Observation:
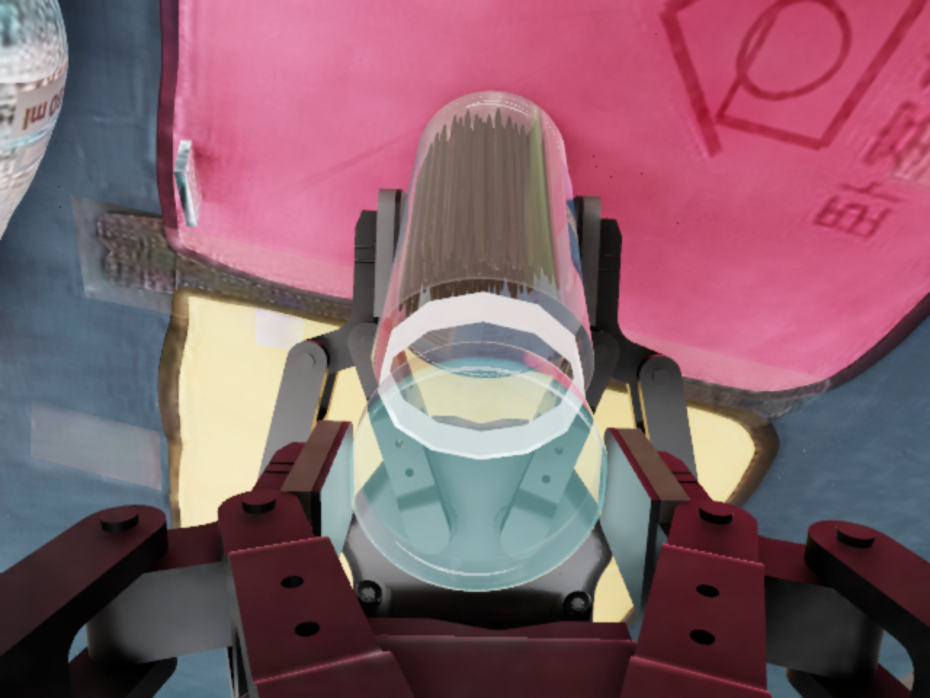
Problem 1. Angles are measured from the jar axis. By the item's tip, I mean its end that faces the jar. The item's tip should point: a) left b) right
b

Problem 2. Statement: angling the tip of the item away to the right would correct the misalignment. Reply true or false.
true

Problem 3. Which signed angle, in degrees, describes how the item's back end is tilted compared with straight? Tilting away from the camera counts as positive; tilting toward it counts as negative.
-24.1°

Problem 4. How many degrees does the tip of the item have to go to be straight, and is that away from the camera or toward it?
24.1°, toward the camera

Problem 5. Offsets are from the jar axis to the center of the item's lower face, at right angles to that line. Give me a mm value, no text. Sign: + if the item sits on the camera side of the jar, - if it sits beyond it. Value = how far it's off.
-4.2

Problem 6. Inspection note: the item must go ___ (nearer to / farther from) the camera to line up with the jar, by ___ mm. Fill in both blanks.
Nearer to, 4.2 mm

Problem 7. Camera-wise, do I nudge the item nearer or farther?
nearer
